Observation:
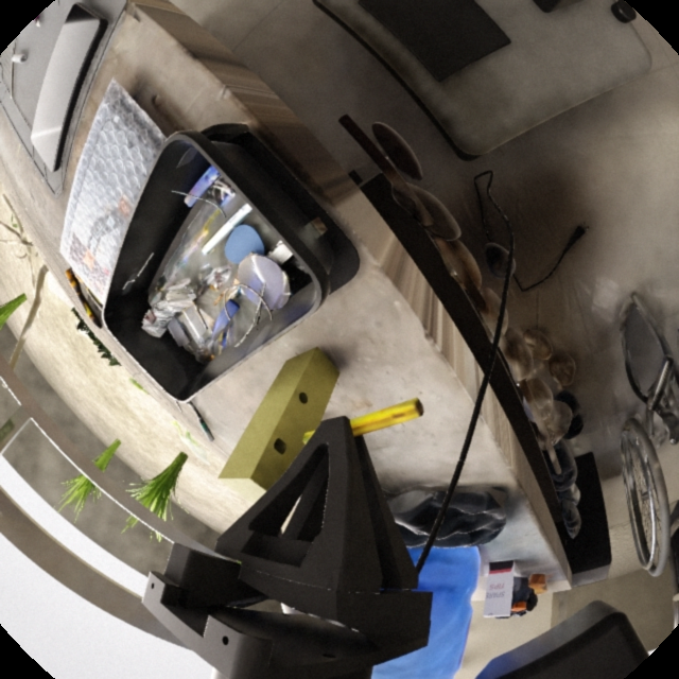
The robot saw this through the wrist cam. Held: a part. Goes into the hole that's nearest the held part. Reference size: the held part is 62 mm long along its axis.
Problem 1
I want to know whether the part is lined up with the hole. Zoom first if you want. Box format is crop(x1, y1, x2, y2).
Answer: crop(240, 390, 350, 500)
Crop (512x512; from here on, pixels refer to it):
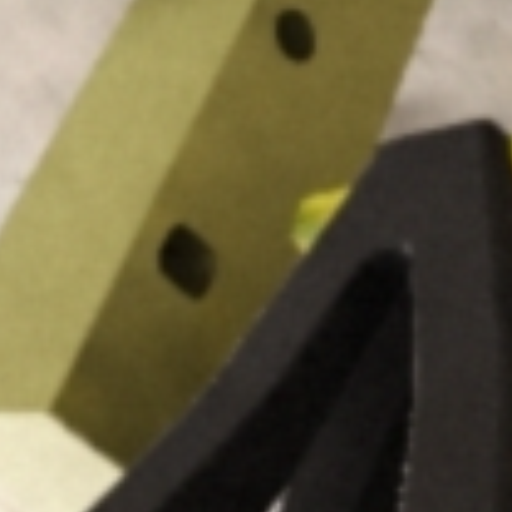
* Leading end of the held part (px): [311, 236]
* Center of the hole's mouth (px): [188, 261]
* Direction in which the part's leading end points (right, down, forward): [-0.81, 0.39, 0.44]
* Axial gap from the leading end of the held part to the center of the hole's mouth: 20.8 mm
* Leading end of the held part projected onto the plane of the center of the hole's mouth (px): [188, 257]
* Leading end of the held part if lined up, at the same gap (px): [311, 241]
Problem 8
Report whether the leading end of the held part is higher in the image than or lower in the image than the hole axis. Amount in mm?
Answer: Higher, 0.5 mm
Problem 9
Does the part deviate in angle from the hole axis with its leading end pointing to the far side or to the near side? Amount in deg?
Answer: Unclear from this view: probably between 18.0° to the near side and 10.0° to the far side. A closer look or another angle would help.
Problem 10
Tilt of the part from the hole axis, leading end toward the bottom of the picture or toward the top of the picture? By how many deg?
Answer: Hard to tell from this view: probably between 10.0° up and 19.0° down. I'd look again from closer, or from another side.
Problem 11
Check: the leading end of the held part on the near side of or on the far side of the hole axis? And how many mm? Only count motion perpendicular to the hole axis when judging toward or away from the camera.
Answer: Far side, 0.2 mm
